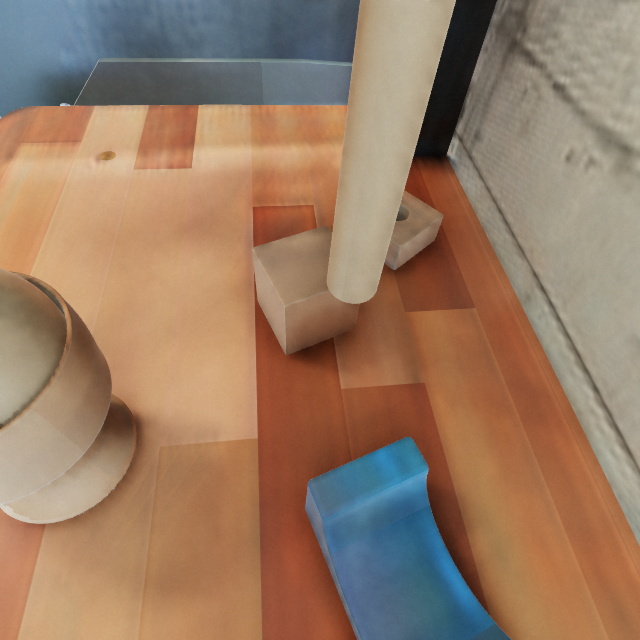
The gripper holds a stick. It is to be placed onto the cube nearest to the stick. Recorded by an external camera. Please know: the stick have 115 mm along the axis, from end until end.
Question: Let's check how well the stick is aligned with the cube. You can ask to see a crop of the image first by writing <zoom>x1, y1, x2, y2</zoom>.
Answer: <zoom>160, 150, 540, 530</zoom>
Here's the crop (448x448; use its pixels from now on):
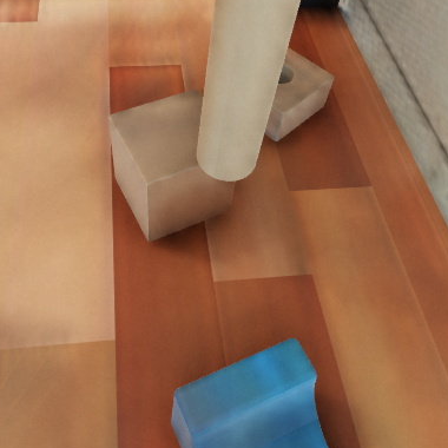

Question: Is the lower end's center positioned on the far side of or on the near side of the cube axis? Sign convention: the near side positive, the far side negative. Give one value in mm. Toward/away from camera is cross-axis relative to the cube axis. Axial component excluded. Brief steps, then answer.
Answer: Lower end at (226, 158), cube at (173, 132)
Gap along the axis ≈ 6.7 mm
Pushed straight on, it lands at (223, 174)
Its miss has a component of 37.7 px to the near side
Scale that way ≈ 2.72 px/mm
Offset = 37.7 / 2.72 = 13.9 mm
Final answer: 13.9

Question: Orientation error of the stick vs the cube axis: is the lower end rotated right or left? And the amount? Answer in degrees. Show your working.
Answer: Lower end at (226, 158)
30 mm back along its center line: (246, 65)
If it were straight, that would be at (242, 64)
The difference has a component of 4.9 px right
At about 4.8 px/mm, that's 4.9 / 4.8 = 1.0 mm
Its tail end leans asin(1.0 / 30) = 2° that way, so its lower end points left
Final answer: left, 2 deg

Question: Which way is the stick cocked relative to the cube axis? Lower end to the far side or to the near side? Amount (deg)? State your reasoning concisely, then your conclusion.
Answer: If it were straight, the stick would be seen about 41° from end-on
It's seen about 41° from end-on
Its tail end leans 41 - 41 = 0°
Final answer: 0 deg

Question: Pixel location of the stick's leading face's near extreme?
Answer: (224, 181)

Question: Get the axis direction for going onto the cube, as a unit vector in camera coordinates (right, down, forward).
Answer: [-0.05, 0.58, 0.81]

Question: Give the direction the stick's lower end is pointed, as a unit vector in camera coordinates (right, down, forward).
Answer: [-0.08, 0.58, 0.81]

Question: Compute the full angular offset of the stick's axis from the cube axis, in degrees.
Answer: 2 deg
